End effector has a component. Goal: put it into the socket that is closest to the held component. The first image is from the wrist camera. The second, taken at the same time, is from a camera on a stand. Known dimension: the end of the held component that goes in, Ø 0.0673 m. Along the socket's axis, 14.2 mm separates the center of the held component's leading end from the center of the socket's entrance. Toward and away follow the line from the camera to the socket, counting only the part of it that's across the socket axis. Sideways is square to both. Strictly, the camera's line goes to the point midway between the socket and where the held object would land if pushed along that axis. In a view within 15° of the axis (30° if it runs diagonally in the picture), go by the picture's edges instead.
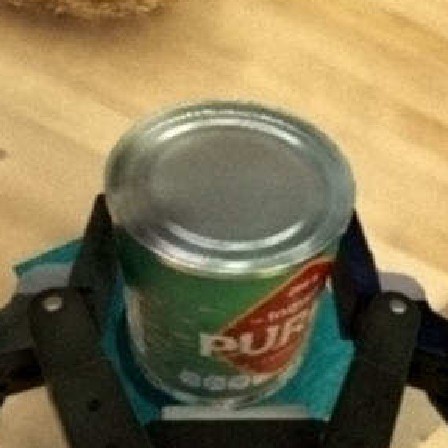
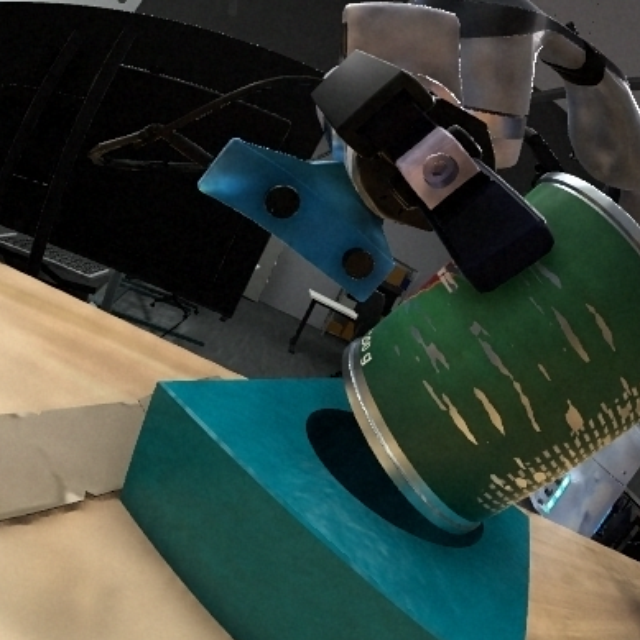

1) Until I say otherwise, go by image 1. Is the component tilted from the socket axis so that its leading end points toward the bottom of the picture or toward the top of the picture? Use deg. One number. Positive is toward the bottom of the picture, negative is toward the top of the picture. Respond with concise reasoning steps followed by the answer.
Leading end at (221, 320)
50 mm back along its center line: (229, 233)
If it were straight, that would be at (256, 287)
The difference has a component of 55.3 px toward the top of the picture
At about 3.22 px/mm, that's 55.3 / 3.22 = 17.2 mm
Its back end leans asin(17.2 / 50) = 20° that way, so its leading end points toward the bottom of the picture
=> 20
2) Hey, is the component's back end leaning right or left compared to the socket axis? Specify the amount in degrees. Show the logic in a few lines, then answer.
Leading end at (221, 320)
50 mm back along its center line: (229, 233)
If it were straight, that would be at (256, 287)
The difference has a component of 25.7 px left
At about 3.28 px/mm, that's 25.7 / 3.28 = 7.8 mm
Its back end leans asin(7.8 / 50) = 9° that way, so its leading end points right
=> 9 deg left
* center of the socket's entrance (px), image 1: (205, 326)
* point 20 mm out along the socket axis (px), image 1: (214, 317)
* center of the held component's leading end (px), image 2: (418, 432)
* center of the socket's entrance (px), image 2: (400, 469)
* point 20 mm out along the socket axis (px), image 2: (435, 418)
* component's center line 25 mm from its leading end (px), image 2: (485, 385)
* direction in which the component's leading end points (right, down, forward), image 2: [-0.63, 0.56, 0.53]
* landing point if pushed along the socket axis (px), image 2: (393, 468)
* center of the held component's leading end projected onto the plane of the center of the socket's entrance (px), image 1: (214, 326)
